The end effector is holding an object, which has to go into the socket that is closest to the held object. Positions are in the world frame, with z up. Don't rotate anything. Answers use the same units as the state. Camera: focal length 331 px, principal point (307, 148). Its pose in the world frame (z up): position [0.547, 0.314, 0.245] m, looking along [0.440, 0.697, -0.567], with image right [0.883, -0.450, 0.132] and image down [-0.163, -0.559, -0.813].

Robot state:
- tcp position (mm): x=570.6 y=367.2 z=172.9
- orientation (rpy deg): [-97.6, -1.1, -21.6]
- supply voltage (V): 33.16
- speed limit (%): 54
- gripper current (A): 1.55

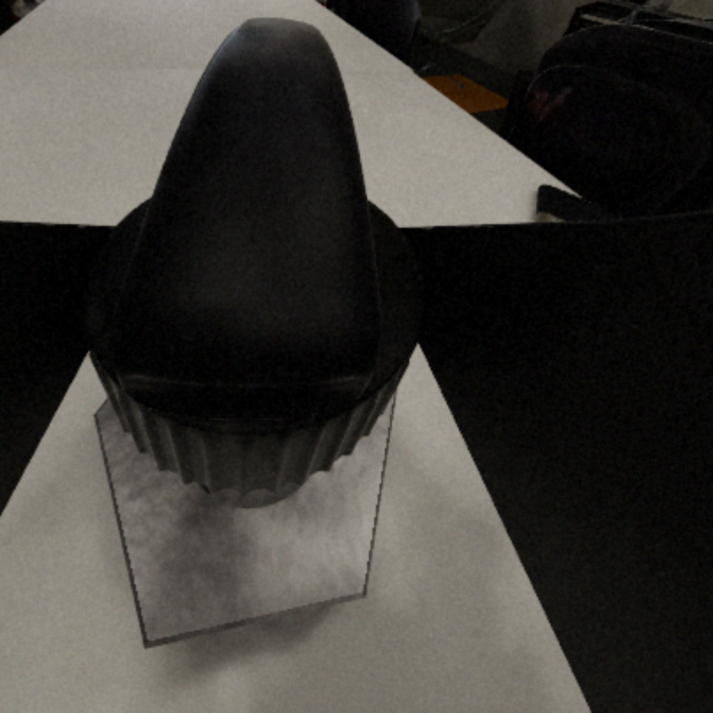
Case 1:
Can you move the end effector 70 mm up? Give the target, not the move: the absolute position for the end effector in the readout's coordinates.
x=570.6 y=367.2 z=242.9
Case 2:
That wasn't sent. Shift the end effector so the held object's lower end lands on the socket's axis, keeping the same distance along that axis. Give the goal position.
x=579.7 y=379.6 z=172.9
